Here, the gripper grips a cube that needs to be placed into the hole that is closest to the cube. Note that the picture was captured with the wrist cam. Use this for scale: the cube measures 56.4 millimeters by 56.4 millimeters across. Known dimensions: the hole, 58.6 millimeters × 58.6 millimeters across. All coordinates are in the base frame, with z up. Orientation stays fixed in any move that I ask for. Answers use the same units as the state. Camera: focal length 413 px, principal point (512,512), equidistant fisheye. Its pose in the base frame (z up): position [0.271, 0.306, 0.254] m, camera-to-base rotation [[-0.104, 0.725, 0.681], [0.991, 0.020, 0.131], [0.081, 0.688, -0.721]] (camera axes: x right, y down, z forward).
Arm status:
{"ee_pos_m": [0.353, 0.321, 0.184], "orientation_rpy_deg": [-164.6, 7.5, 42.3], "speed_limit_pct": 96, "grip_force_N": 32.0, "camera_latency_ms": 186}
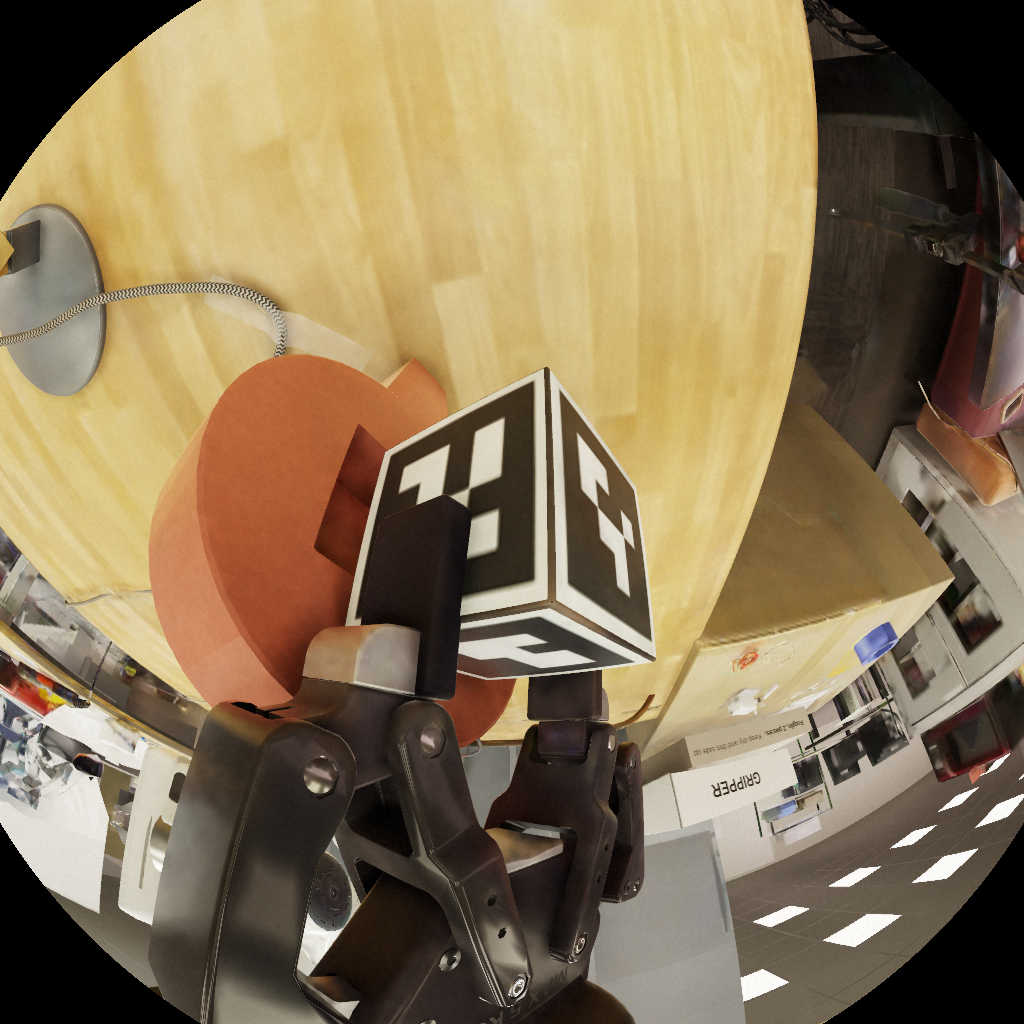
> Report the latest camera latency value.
186 ms
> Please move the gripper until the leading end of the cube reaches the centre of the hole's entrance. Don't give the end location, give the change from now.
[-0.001, -0.011, -0.017]
